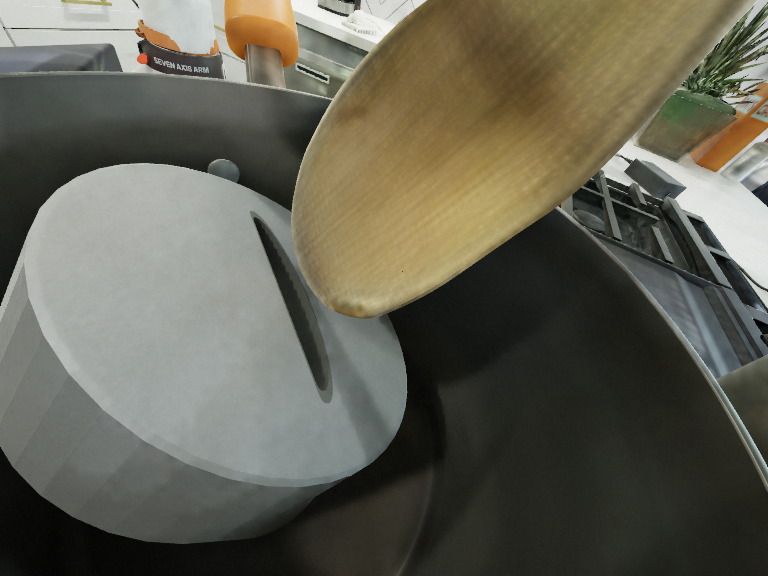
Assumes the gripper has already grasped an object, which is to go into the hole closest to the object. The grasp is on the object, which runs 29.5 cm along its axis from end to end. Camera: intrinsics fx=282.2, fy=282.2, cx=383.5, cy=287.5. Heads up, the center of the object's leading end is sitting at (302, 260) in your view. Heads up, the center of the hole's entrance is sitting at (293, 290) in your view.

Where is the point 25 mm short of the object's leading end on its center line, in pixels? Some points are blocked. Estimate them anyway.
(363, 205)
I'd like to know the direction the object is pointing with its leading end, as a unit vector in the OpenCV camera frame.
[-0.74, 0.51, 0.43]
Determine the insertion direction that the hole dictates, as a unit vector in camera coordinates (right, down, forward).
[-0.70, 0.62, 0.35]
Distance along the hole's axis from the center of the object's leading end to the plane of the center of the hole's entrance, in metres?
0.005 m
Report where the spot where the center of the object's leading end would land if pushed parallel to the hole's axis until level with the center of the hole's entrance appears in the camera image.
(291, 272)
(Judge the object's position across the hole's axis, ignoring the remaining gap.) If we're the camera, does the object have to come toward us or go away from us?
toward us
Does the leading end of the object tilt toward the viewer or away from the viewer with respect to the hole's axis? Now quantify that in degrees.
7° away
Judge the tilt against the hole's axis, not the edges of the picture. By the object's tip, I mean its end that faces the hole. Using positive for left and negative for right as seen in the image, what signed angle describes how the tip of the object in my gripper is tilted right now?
4°
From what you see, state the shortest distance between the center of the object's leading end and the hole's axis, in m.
0.008
